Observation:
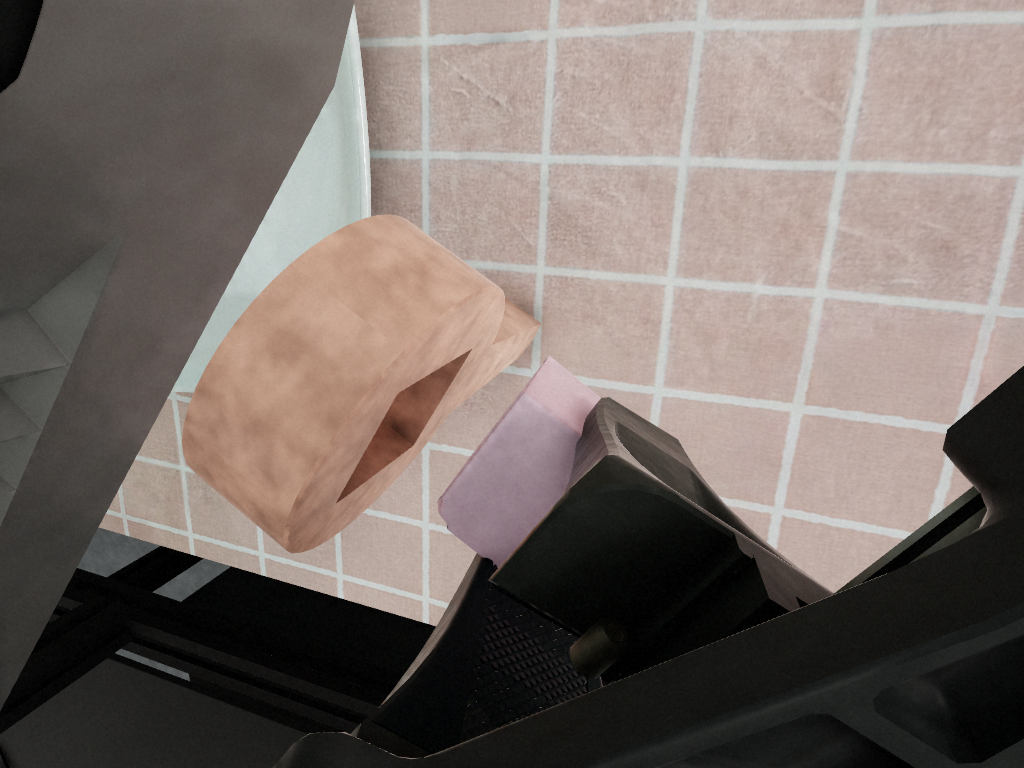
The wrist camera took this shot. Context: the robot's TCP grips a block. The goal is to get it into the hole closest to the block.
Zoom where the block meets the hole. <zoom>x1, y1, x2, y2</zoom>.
<zoom>270, 120, 700, 550</zoom>
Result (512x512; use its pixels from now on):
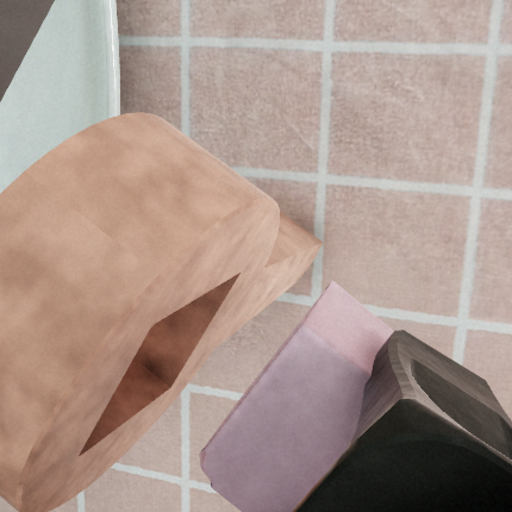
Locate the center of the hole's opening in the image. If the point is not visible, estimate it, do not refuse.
(163, 359)
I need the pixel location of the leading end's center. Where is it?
(265, 367)
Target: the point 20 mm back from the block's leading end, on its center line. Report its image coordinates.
(348, 431)
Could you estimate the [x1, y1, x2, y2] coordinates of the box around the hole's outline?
[77, 272, 240, 457]
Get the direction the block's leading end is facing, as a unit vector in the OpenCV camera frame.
[-0.79, -0.61, 0.01]
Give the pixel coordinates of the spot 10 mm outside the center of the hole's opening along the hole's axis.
(200, 388)
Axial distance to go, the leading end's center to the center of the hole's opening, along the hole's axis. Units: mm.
20.2 mm
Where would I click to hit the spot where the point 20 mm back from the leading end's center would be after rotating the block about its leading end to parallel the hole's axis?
(349, 432)
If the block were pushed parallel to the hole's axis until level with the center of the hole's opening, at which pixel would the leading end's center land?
(183, 304)
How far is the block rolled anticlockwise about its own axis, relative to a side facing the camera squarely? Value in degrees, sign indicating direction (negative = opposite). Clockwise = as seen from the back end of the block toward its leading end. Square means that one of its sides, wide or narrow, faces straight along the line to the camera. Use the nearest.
20
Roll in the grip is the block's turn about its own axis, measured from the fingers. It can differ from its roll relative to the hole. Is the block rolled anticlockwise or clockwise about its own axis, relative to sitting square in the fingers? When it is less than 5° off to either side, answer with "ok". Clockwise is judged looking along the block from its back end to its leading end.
clockwise
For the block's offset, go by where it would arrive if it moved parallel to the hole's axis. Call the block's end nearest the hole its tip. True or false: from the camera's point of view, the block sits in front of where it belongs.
True
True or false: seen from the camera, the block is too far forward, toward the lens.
True
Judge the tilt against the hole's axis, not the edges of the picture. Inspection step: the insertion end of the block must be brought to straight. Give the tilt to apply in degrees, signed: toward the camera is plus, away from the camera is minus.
-7°
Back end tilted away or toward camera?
away
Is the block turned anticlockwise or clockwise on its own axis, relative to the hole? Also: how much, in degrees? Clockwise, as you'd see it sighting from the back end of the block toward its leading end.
clockwise, 10°
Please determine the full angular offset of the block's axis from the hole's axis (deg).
7°
